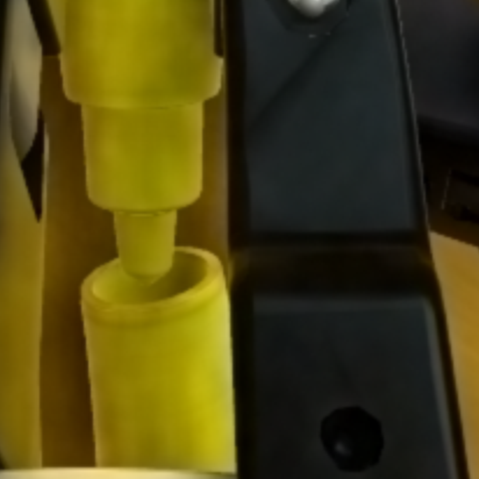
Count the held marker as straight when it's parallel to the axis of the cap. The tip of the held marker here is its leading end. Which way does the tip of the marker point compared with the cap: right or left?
Left

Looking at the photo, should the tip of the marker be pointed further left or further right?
It should be pointed further right.

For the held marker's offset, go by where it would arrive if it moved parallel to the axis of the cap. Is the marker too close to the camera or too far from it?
Too close

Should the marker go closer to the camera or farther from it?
Farther
